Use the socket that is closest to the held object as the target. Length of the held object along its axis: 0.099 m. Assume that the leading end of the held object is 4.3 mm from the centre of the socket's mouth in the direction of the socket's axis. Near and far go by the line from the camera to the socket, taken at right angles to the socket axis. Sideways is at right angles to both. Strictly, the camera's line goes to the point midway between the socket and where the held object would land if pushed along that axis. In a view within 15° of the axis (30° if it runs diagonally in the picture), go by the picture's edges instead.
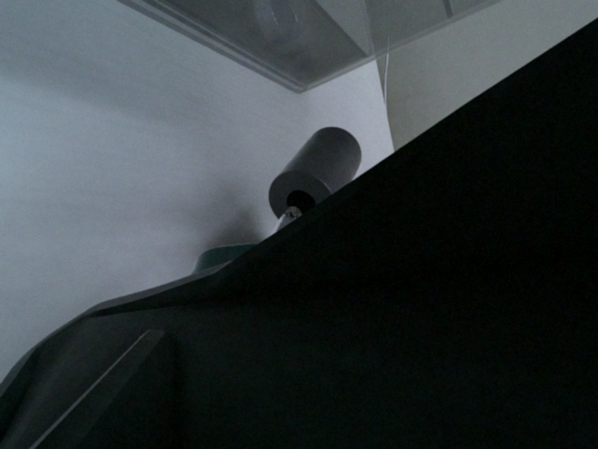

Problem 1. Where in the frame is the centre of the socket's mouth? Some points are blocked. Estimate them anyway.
(301, 204)
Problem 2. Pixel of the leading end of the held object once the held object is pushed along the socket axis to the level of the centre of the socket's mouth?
(300, 203)
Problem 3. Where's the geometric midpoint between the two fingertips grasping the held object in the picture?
(184, 368)
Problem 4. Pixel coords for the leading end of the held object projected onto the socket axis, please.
(296, 210)
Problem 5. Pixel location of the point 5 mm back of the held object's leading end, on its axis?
(291, 216)
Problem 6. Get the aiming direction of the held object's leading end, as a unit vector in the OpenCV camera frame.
[0.24, -0.50, 0.83]
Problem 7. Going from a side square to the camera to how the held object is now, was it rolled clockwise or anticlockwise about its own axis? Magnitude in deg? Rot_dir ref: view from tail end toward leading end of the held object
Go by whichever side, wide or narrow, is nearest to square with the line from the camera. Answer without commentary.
4° clockwise
